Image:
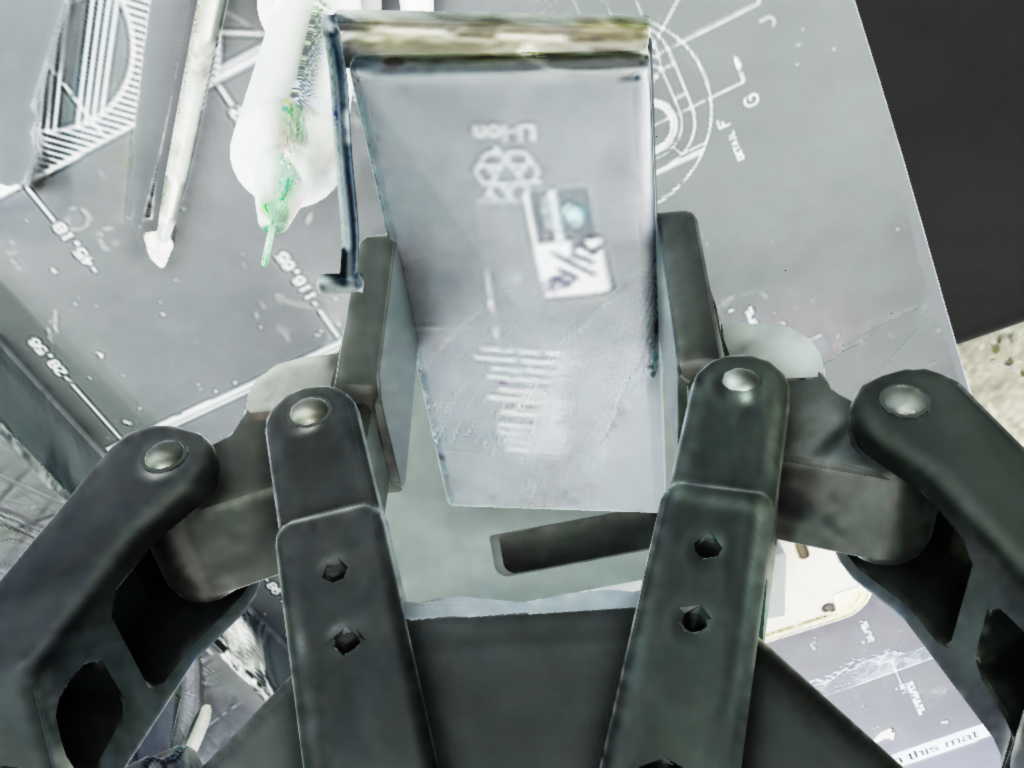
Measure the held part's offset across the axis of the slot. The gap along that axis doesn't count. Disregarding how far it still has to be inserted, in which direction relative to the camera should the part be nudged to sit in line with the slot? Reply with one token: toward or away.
away

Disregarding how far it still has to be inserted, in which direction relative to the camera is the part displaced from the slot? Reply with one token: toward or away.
toward

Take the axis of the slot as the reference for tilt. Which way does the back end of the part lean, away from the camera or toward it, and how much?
Toward the camera, 8 degrees.

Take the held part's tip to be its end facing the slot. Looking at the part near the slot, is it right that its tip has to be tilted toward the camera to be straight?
Yes

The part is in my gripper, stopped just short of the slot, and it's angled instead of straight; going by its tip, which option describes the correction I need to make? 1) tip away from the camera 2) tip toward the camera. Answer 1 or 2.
2

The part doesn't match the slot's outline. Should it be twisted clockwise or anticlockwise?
anticlockwise

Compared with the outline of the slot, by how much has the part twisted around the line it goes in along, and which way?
Clockwise, 16°.

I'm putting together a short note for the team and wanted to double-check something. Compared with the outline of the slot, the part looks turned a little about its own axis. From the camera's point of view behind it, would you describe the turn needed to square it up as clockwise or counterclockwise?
Counterclockwise

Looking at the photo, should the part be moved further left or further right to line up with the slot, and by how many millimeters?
Further right, 9.3 mm

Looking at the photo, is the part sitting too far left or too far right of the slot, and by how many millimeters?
Too far left, 9.3 mm

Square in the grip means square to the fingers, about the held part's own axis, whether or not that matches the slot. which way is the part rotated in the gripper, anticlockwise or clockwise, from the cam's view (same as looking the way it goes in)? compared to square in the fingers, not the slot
clockwise
